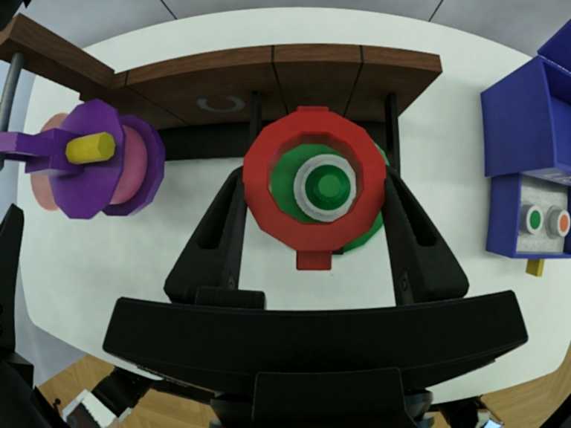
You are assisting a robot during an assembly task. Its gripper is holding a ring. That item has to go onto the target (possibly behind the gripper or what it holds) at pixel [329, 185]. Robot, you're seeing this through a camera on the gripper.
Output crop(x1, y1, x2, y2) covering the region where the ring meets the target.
crop(120, 60, 410, 350)
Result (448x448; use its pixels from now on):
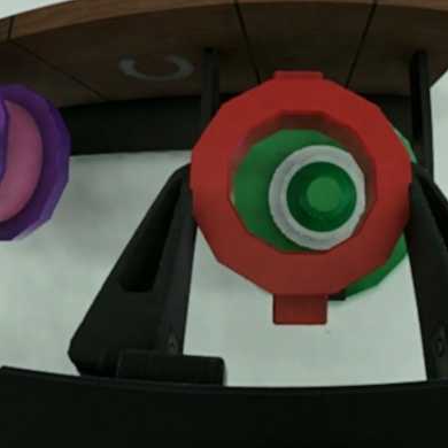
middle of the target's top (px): (324, 194)
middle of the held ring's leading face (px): (299, 191)
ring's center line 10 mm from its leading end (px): (301, 182)
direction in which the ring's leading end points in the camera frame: [0.04, 0.13, 0.99]
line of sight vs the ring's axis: 15°
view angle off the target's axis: 5°
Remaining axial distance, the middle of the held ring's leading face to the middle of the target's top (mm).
Can't tell exactly when looking along the axis: roughly 36 to 54 mm. A look from the side would settle it.
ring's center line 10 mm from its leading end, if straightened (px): (300, 188)
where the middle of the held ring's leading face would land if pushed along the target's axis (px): (299, 198)
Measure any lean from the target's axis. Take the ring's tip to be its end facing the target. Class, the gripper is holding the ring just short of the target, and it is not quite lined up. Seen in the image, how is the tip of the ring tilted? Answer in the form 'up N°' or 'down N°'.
down 10°
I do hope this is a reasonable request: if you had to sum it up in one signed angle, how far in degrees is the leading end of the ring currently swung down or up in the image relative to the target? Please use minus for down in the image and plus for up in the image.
-10°
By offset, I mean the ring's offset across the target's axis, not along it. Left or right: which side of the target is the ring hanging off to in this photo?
left
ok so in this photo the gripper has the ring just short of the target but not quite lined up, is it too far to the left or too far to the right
too far to the left
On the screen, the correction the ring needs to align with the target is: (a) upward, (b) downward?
(a) upward
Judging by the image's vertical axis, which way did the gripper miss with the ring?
Down
